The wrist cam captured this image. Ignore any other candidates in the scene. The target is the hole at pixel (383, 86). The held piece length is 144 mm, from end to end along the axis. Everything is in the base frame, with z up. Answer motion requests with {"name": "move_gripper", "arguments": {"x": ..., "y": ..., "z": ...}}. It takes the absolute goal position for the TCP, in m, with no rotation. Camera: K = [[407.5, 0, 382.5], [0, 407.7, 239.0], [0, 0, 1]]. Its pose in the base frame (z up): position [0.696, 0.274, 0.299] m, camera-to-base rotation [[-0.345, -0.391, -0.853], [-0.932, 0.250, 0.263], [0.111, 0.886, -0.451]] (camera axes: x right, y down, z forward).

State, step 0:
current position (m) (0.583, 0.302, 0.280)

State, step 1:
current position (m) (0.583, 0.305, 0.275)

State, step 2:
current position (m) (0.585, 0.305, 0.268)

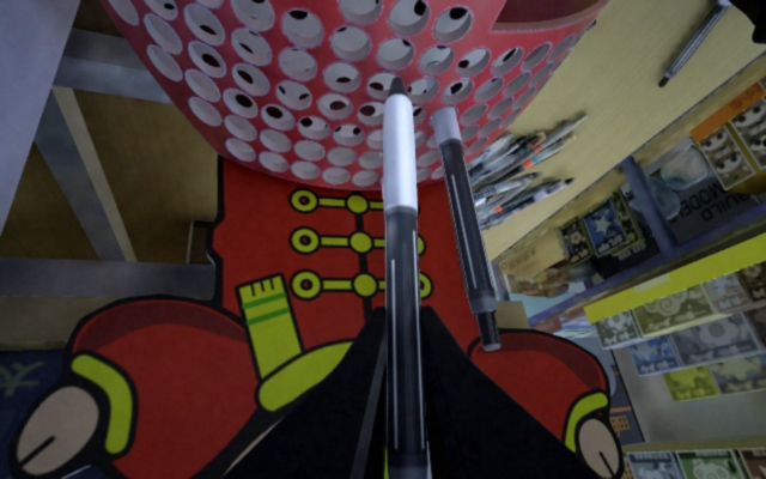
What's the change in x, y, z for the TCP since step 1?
(0.002, 0.000, -0.007)
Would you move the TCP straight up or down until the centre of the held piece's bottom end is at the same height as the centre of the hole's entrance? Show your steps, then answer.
Now at (0.585, 0.305, 0.268)
Move by (0.000, 0.000, -0.003)
x: 0.585 + 0.000 = 0.585
y: 0.305 + 0.000 = 0.305
z: 0.268 - 0.003 = 0.265
So: {"name": "move_gripper", "arguments": {"x": 0.585, "y": 0.305, "z": 0.265}}
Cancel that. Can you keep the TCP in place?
{"name": "move_gripper", "arguments": {"x": 0.585, "y": 0.305, "z": 0.268}}
